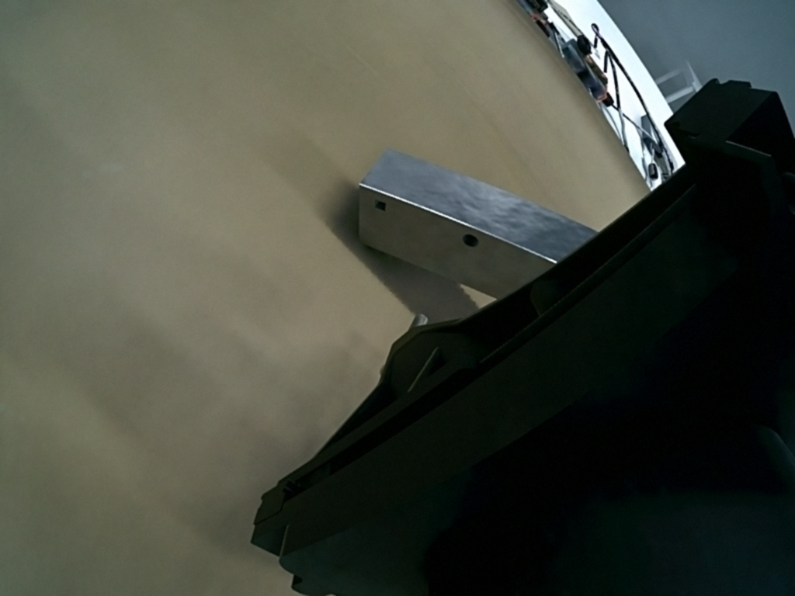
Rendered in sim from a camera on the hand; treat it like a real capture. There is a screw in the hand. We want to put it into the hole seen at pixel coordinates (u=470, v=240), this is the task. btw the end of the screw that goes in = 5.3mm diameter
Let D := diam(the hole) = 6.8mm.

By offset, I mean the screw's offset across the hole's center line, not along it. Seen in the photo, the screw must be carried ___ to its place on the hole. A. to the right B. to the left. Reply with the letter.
A

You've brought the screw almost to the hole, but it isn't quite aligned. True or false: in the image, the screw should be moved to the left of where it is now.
False

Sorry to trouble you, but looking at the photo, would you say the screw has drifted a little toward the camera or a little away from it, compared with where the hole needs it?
away

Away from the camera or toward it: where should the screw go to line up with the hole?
Toward it

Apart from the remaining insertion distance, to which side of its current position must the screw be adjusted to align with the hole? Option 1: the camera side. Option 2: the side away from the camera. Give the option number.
1
